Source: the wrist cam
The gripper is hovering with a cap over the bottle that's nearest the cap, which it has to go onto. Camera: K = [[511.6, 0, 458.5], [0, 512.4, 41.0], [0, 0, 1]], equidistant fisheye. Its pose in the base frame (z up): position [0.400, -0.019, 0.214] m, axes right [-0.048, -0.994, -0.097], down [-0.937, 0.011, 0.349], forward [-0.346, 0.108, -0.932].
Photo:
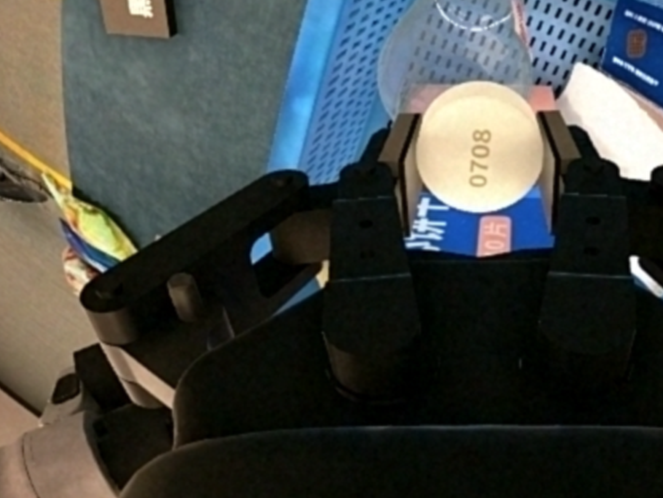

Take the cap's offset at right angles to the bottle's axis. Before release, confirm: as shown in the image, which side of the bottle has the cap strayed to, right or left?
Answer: Right
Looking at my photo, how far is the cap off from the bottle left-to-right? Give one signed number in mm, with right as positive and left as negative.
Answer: +12 mm
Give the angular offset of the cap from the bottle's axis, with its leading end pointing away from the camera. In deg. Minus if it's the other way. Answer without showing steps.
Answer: 8
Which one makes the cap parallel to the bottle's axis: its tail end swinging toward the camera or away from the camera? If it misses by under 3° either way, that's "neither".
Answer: away
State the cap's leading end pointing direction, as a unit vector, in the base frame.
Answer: [-0.12, 0.07, -0.99]
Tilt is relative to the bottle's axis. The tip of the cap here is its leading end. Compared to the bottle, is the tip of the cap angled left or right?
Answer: Left.
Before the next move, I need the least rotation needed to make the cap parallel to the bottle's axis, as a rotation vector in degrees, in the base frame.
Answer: [-4, -7, 0]
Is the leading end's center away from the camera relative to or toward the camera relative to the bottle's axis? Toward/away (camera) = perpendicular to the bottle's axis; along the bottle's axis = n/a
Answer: toward
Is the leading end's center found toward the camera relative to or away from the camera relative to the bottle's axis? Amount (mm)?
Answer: toward, 2 mm
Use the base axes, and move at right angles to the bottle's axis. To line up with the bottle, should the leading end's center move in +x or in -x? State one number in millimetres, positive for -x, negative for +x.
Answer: 0
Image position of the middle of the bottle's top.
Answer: (443, 125)
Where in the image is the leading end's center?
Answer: (479, 135)
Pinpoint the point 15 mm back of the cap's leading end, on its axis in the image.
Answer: (479, 156)
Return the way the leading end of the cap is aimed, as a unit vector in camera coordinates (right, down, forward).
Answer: [0.03, -0.23, 0.97]
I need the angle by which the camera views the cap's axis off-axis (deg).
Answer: 24°
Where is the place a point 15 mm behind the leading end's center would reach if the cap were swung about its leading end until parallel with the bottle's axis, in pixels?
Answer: (476, 162)
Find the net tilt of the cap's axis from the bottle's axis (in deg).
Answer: 8°
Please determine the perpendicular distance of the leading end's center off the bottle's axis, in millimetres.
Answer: 12 mm
